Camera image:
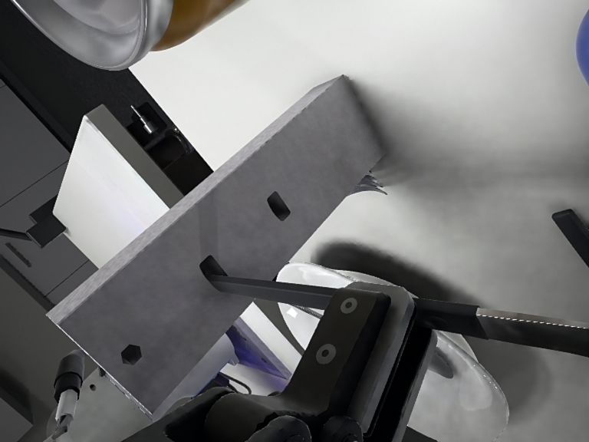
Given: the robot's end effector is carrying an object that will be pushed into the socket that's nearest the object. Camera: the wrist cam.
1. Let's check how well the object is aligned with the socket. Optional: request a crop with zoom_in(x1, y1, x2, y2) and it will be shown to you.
zoom_in(160, 230, 270, 340)
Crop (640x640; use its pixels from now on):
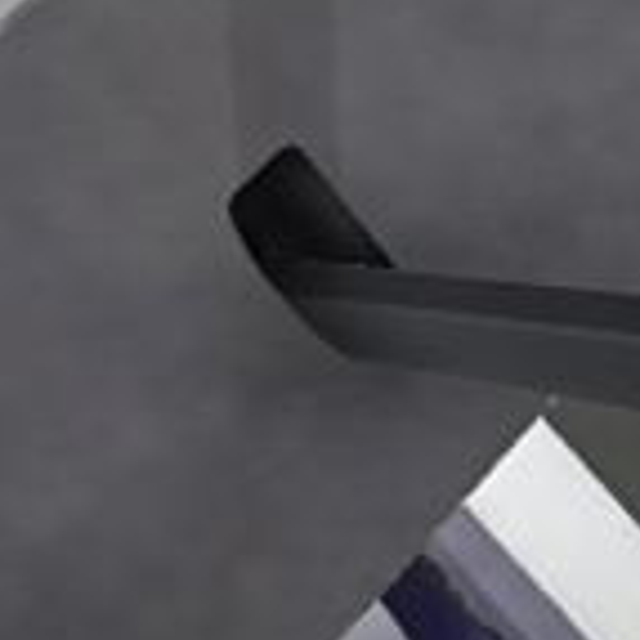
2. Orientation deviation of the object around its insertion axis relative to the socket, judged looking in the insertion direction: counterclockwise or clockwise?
counterclockwise
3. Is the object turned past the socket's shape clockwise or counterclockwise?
counterclockwise
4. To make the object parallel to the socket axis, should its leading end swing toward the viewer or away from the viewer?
away
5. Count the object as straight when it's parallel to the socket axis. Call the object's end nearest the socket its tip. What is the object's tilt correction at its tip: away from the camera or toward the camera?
The tip needs 11° away from the camera.
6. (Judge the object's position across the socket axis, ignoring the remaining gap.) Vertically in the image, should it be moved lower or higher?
Higher
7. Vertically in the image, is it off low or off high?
Low
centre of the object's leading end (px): [314, 309]
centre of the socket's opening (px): [309, 245]
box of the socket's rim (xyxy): [228, 147, 395, 334]
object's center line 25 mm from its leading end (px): [545, 345]
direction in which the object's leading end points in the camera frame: [-0.74, 0.00, 0.68]
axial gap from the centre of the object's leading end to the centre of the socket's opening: 2.3 mm
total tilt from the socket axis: 11°
